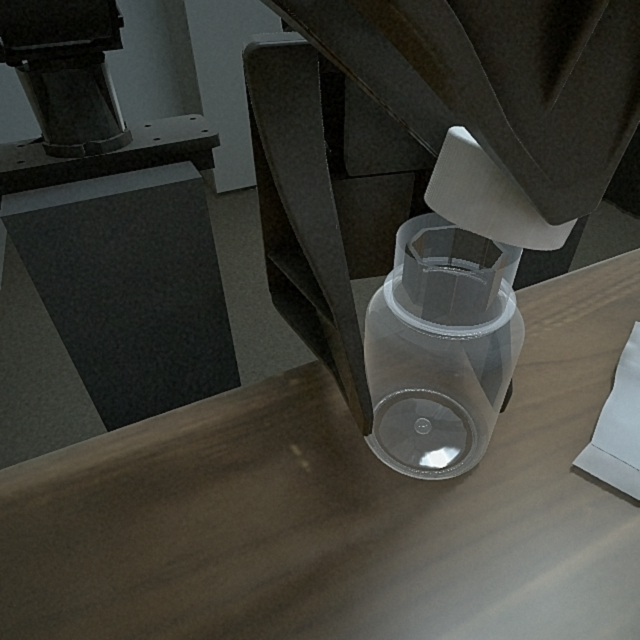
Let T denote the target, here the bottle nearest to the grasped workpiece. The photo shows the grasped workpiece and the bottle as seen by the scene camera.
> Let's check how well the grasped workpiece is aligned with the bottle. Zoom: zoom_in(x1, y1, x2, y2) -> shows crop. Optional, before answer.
zoom_in(310, 110, 590, 390)
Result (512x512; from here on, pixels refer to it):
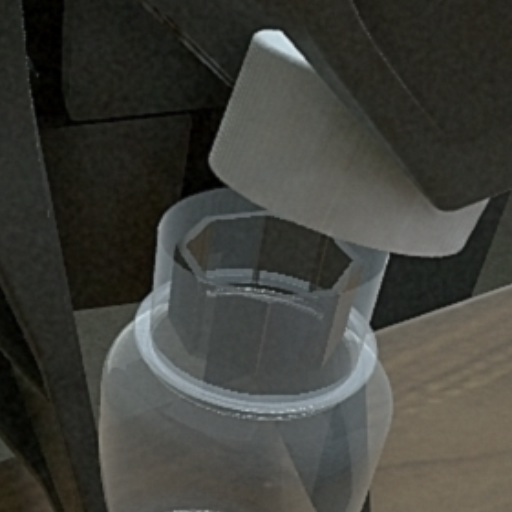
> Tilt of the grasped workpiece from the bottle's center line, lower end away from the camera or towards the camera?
Towards
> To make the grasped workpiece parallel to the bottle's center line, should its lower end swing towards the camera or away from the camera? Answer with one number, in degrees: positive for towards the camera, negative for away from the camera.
-11
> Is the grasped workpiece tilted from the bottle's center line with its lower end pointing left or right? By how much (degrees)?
11° left
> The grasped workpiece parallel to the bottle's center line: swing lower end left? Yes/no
No
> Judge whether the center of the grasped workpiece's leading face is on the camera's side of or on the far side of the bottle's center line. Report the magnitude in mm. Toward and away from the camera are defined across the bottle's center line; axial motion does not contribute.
7.1 mm to the far side
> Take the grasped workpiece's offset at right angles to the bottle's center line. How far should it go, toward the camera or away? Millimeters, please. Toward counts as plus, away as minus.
+7.1 mm
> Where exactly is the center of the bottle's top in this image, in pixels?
(268, 252)
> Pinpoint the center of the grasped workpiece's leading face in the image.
(332, 197)
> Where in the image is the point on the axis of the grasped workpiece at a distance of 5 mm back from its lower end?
(347, 164)
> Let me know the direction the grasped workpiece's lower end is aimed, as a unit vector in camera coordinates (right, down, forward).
[-0.23, 0.82, 0.53]
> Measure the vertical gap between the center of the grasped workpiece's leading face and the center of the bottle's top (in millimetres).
6.4
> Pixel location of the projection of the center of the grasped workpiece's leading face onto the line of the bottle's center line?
(275, 212)
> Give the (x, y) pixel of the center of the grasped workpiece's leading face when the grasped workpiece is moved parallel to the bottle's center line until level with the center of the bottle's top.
(323, 236)
